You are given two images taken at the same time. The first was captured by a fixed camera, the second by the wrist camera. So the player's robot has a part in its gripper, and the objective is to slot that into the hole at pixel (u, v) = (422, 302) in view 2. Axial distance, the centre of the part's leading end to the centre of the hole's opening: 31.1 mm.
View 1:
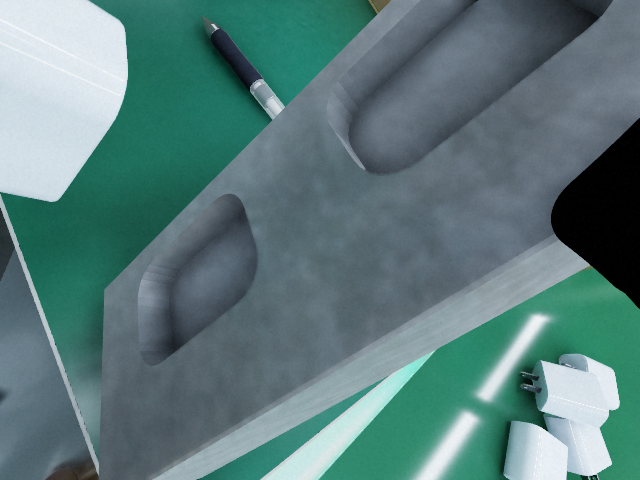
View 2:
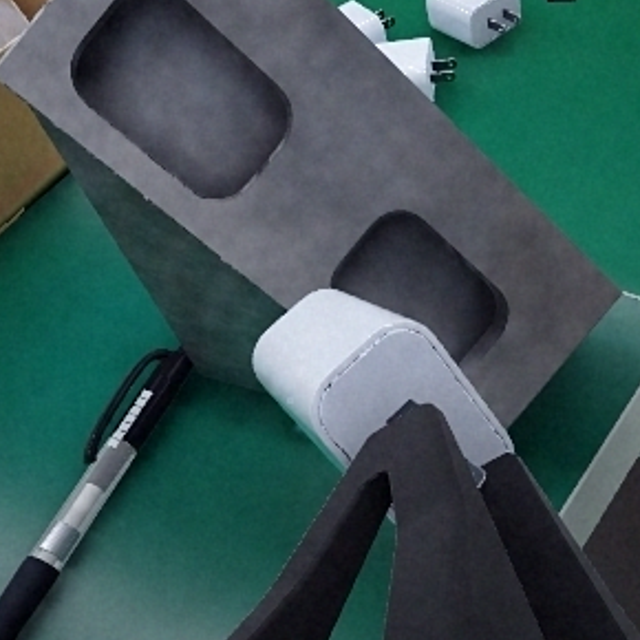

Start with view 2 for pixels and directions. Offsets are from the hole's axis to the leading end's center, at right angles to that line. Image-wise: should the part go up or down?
Up

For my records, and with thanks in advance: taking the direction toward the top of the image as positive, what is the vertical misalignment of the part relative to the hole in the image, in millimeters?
-11.7 mm

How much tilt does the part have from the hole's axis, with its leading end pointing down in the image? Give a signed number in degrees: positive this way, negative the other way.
+1

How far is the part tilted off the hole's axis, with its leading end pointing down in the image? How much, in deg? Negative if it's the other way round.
+1
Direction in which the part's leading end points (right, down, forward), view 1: [0.59, 0.15, 0.79]
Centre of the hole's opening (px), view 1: (188, 277)
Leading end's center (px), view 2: (341, 382)
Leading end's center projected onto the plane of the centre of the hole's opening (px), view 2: (320, 351)

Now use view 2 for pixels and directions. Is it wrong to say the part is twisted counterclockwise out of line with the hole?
Yes
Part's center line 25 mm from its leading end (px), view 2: (383, 411)
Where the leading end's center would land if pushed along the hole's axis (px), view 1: (203, 180)
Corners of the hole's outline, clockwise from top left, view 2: (396, 194), (522, 310), (445, 401), (313, 293)
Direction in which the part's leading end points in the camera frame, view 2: [-0.40, -0.22, 0.89]
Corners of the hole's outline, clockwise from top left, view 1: (136, 276), (235, 180), (267, 279), (140, 378)
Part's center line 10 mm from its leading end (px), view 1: (27, 95)
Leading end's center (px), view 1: (86, 118)
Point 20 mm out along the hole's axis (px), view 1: (107, 258)

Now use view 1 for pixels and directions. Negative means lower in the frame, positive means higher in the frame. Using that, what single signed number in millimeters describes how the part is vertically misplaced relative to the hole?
+26.9 mm

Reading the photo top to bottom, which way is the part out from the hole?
Toward the top
